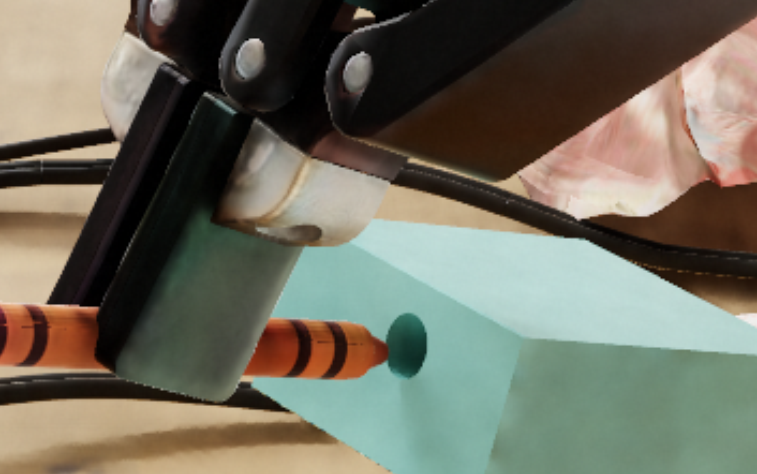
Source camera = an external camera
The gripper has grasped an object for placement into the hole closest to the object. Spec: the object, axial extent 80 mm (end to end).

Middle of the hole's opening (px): (406, 346)
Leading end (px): (382, 352)
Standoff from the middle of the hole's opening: 2 mm
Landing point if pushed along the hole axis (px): (393, 353)

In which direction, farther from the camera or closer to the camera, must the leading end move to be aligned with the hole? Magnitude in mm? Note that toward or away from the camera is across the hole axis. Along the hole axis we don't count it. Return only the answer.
3 mm closer

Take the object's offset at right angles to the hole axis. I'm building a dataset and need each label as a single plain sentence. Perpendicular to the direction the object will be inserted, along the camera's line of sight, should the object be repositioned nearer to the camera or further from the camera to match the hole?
It should be repositioned nearer to the camera.

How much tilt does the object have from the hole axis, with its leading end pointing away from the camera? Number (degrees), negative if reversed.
3

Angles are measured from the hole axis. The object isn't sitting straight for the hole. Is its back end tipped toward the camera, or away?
Toward
